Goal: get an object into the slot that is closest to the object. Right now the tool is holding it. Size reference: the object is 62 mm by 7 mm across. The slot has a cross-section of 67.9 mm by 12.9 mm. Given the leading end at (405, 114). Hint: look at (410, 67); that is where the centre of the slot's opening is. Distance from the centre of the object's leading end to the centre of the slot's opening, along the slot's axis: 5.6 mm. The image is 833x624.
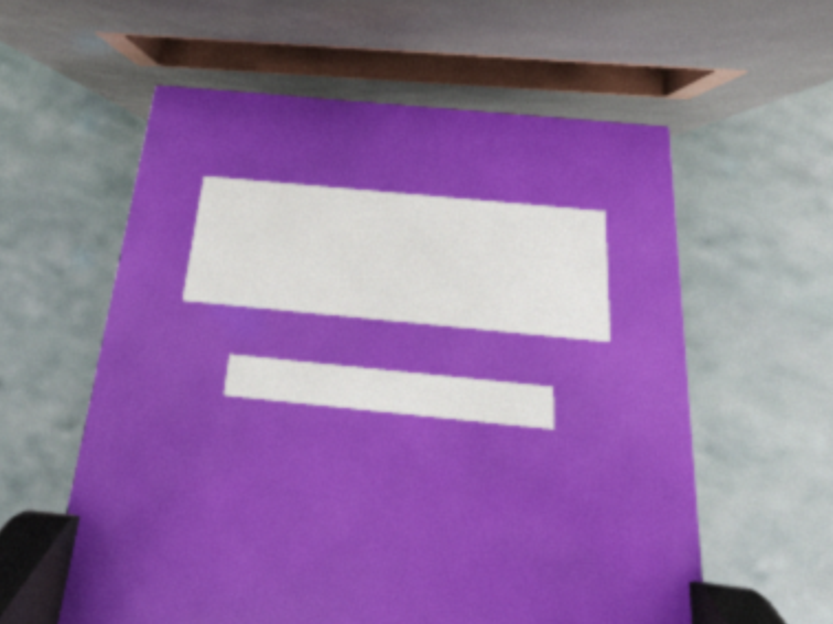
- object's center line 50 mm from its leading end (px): (373, 582)
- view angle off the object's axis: 70°
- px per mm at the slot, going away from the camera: 2.2
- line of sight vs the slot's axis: 74°
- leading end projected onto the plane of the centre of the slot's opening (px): (408, 71)
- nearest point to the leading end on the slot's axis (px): (407, 111)

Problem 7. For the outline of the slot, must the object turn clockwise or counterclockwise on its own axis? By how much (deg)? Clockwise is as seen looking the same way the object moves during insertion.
0°

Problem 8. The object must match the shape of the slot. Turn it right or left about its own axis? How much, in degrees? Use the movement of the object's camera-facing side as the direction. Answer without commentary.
0°

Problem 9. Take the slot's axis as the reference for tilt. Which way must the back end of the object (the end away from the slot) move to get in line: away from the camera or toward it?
Away from the camera
